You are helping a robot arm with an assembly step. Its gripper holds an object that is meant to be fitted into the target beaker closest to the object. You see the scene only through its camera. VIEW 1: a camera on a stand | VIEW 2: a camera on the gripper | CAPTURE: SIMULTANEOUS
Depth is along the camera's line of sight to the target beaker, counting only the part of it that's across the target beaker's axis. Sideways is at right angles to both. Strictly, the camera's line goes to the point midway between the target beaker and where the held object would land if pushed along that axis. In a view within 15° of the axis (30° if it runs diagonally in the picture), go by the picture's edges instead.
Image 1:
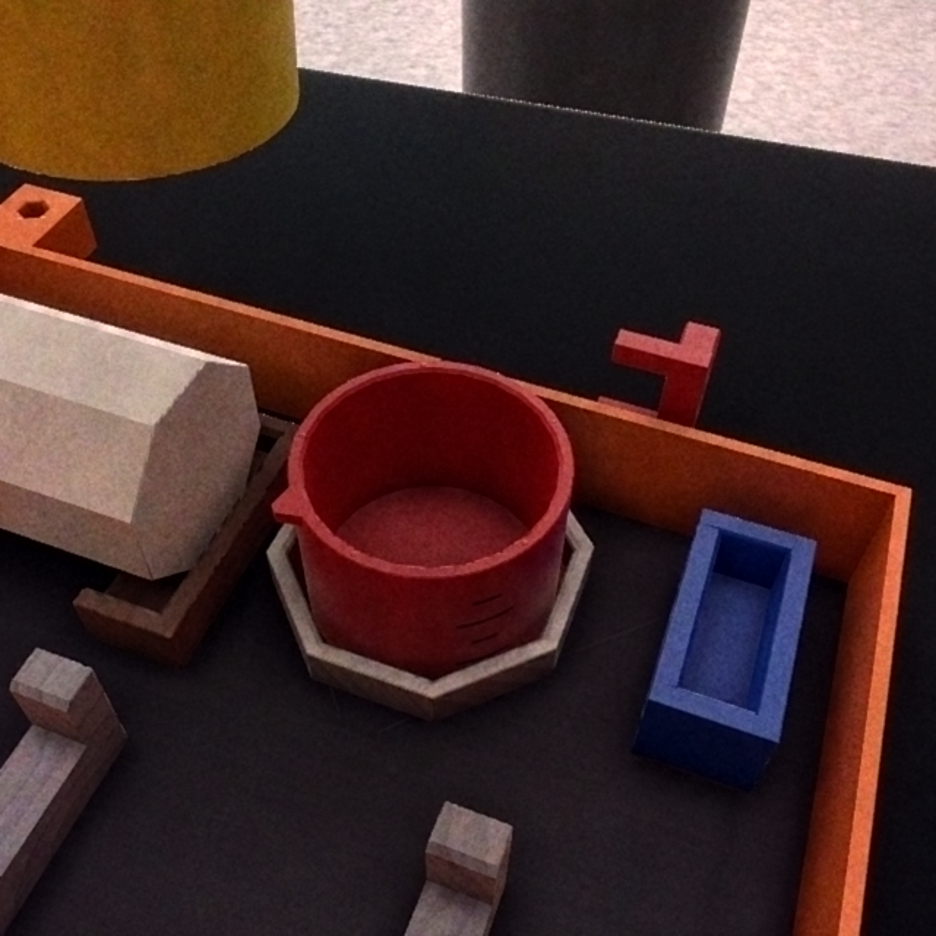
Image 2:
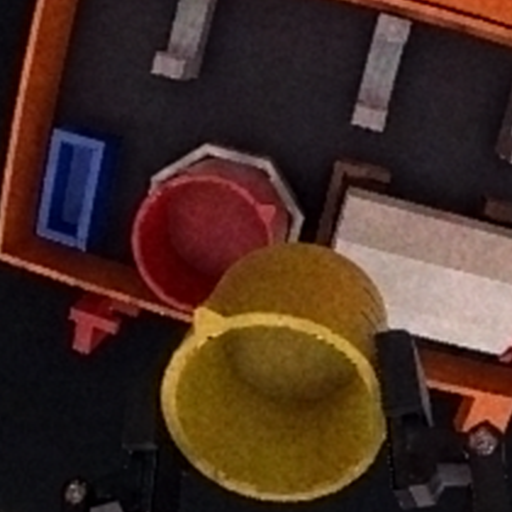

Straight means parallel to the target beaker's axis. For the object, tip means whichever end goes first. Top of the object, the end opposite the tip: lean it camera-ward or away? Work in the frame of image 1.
Camera-ward
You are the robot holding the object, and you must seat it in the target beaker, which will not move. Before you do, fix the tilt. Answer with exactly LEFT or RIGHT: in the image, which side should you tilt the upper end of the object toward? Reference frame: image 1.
LEFT
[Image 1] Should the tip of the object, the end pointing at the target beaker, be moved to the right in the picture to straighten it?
Yes
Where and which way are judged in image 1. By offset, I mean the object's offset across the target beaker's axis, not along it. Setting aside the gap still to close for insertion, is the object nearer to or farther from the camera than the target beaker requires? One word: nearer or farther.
farther
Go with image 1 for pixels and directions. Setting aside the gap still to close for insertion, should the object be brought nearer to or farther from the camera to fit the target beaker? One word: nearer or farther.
nearer
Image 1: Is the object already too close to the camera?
No
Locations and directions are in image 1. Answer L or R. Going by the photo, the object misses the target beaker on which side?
L
